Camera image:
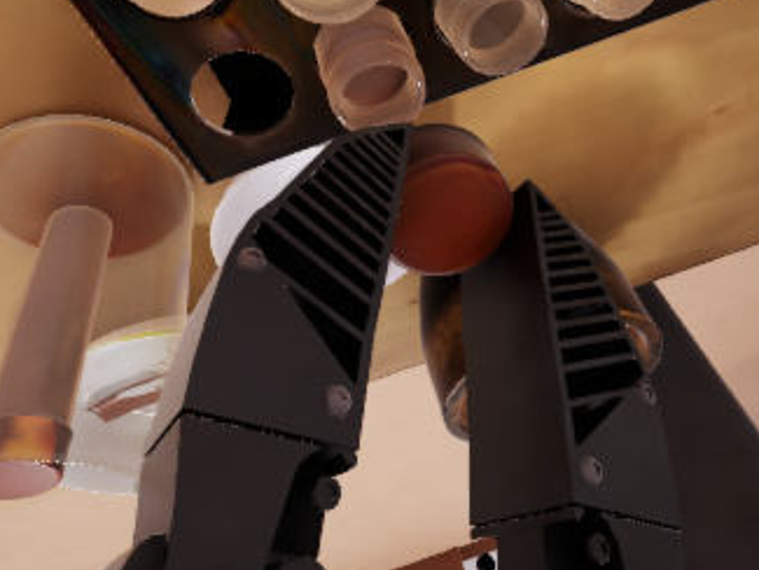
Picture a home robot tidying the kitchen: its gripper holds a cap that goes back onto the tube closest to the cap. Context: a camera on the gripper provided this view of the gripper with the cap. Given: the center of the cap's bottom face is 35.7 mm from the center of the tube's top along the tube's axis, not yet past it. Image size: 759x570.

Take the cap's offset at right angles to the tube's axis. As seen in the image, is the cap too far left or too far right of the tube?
Too far right
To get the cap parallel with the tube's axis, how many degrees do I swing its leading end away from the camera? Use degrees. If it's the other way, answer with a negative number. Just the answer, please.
-15
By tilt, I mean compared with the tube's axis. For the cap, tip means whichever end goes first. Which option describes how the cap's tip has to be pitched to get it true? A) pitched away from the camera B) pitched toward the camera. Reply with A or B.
B
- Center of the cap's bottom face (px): (430, 185)
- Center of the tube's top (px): (380, 100)
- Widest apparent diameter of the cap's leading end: 135 px
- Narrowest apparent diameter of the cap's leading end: 117 px
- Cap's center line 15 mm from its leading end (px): (445, 219)
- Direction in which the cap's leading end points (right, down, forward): [-0.16, -0.45, 0.88]
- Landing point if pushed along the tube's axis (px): (396, 99)
